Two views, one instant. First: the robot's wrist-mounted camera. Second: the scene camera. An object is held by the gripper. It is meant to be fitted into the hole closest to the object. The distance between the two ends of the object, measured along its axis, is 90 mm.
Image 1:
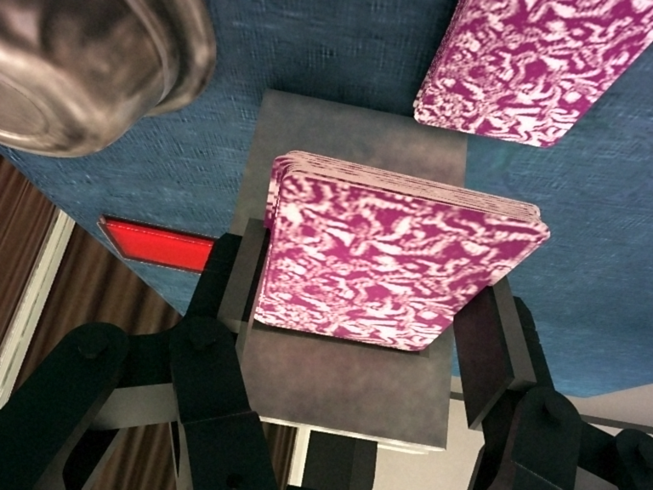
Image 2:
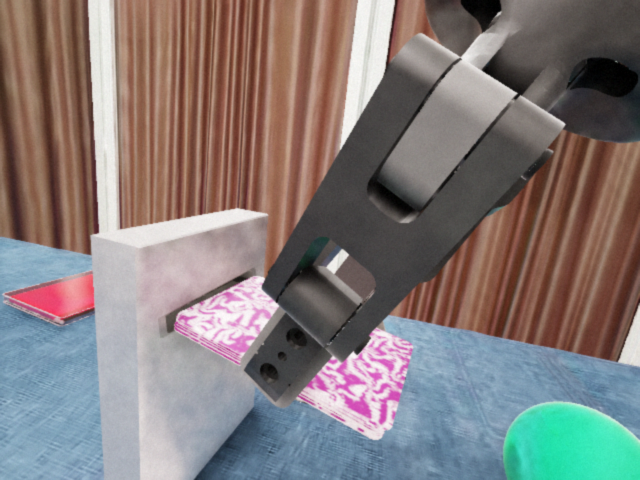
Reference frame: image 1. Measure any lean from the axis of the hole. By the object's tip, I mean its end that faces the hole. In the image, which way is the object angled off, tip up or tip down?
Tip down
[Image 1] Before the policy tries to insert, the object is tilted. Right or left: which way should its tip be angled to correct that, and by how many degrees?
Right, 4.2 degrees
